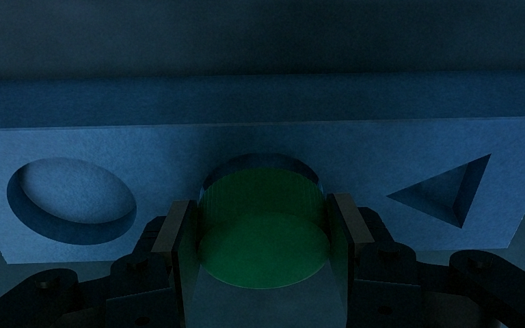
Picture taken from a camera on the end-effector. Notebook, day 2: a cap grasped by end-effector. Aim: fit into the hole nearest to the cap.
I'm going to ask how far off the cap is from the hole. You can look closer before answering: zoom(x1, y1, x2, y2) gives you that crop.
zoom(150, 60, 410, 320)
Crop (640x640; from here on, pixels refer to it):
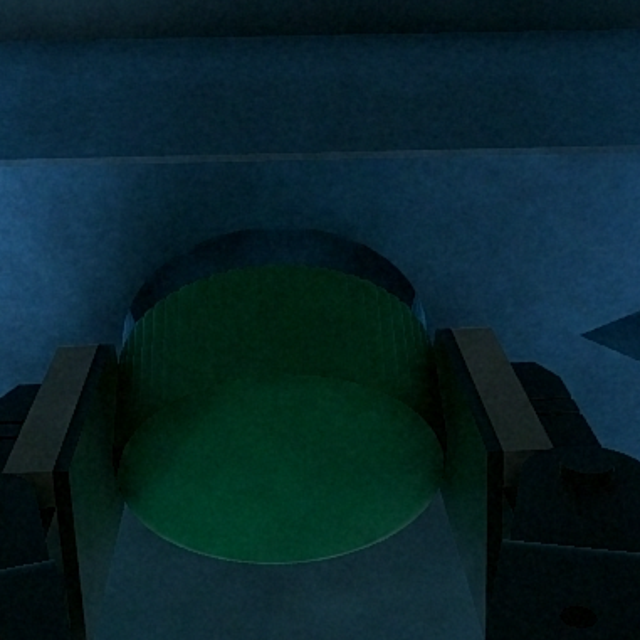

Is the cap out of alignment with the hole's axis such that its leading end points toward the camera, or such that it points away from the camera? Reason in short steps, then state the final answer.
If it were straight, the cap would be seen about 47° from end-on
It's seen about 51° from end-on
Its rear end leans 51 - 47 = 4° away from the camera, so its leading end points toward the camera
=> toward

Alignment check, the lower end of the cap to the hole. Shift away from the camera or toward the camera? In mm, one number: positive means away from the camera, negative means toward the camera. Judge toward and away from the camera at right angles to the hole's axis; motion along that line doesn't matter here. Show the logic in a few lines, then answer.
Leading end at (276, 374), hole at (275, 343)
Gap along the axis ≈ 10.0 mm
Pushed straight in, it lands at (273, 321)
Its miss has a component of 21.8 px toward the camera
Scale that way ≈ 5.11 px/mm
Offset = 21.8 / 5.11 = 4.3 mm
=> +4.3

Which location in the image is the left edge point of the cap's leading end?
(118, 382)

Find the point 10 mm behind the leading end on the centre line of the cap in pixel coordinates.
(279, 435)

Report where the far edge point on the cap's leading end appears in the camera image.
(282, 466)

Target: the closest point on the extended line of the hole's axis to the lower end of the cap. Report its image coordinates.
(278, 396)
